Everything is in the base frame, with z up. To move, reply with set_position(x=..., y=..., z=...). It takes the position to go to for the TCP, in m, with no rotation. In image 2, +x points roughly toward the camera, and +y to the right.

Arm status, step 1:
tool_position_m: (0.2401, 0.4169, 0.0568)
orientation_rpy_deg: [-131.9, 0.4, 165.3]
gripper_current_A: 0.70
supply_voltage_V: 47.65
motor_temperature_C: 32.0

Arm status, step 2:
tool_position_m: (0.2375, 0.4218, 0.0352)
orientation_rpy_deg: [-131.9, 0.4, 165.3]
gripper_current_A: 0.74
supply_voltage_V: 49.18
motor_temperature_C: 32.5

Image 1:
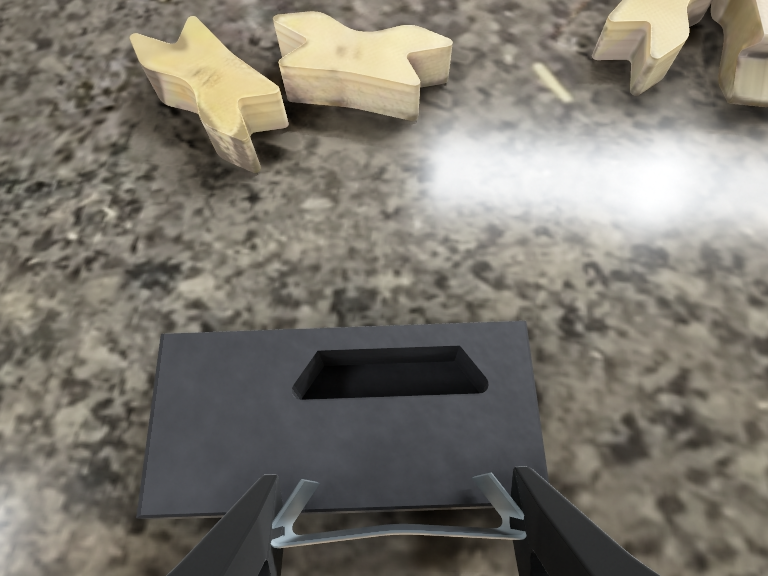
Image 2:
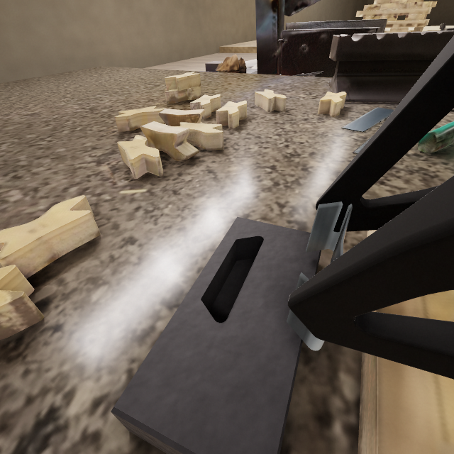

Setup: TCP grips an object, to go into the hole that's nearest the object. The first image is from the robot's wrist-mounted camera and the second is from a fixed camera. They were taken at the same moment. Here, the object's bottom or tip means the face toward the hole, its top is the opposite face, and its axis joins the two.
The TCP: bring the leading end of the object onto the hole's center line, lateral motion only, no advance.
set_position(x=0.2302, y=0.3920, z=0.0352)
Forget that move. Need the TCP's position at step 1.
(0.2401, 0.4169, 0.0568)
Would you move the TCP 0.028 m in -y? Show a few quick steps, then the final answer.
Now at (0.2375, 0.4218, 0.0352)
Move by (0.0000, -0.0280, 0.0000)
x: 0.2375 + 0.0000 = 0.2375
y: 0.4218 - 0.0280 = 0.3938
z: 0.0352 + 0.0000 = 0.0352
=> set_position(x=0.2375, y=0.3938, z=0.0352)
